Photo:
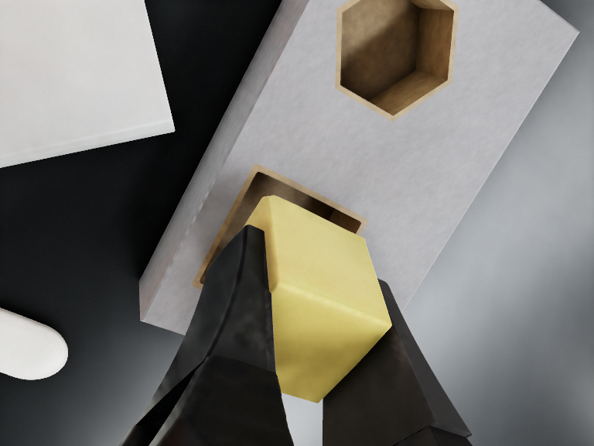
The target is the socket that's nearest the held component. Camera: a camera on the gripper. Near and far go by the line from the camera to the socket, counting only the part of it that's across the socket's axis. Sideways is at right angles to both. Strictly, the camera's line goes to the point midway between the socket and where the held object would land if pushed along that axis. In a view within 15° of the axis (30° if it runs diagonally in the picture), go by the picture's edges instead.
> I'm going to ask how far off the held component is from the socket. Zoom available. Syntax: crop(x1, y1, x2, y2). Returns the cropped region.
crop(130, 100, 410, 380)
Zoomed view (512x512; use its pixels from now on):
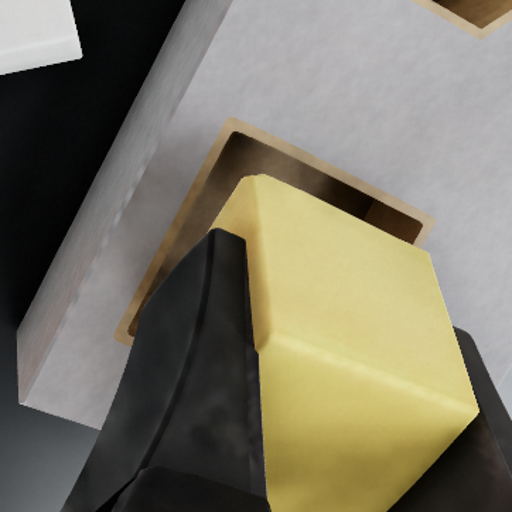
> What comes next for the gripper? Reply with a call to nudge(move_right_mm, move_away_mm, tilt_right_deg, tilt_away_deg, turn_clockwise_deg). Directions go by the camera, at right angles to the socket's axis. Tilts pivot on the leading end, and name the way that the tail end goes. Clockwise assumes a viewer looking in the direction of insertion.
nudge(-0.5, 0.9, 13, -10, 0)
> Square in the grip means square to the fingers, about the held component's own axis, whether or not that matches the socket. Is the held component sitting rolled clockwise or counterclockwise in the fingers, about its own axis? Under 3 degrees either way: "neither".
neither
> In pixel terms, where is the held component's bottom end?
(286, 287)
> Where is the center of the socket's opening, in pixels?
(277, 278)
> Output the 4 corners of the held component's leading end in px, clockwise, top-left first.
(249, 165), (434, 249), (317, 389), (140, 324)
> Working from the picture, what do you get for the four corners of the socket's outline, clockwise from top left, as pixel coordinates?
(233, 128), (428, 221), (316, 409), (121, 338)
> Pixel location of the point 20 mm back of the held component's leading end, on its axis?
(300, 374)
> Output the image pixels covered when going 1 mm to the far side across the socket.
5.3
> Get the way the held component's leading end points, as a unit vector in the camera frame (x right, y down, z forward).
[-0.12, -0.59, 0.80]
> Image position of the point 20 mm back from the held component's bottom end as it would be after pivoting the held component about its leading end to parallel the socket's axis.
(319, 344)
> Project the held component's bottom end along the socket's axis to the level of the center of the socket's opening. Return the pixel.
(278, 273)
